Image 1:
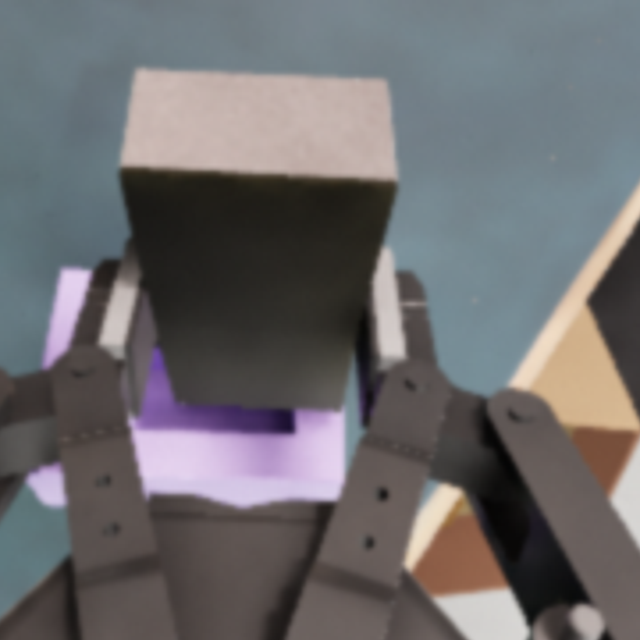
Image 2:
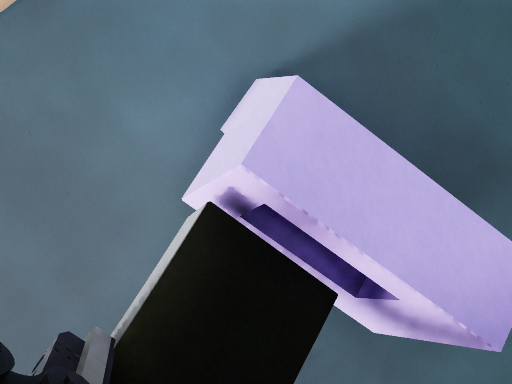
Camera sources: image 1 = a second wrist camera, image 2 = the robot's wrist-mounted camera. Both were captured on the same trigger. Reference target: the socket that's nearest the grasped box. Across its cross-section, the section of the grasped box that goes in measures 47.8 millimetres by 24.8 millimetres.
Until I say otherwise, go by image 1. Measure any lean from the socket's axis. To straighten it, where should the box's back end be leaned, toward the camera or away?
It should be leaned away from the camera.

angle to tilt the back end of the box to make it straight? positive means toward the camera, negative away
-4°

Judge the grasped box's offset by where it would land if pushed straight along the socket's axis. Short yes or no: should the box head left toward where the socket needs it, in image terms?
Yes

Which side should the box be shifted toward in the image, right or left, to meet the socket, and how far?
Left, 14.8 mm

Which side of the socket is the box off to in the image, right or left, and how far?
Right, 14.8 mm

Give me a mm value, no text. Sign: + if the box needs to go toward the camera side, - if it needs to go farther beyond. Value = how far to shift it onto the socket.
1.6

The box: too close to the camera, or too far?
Too far
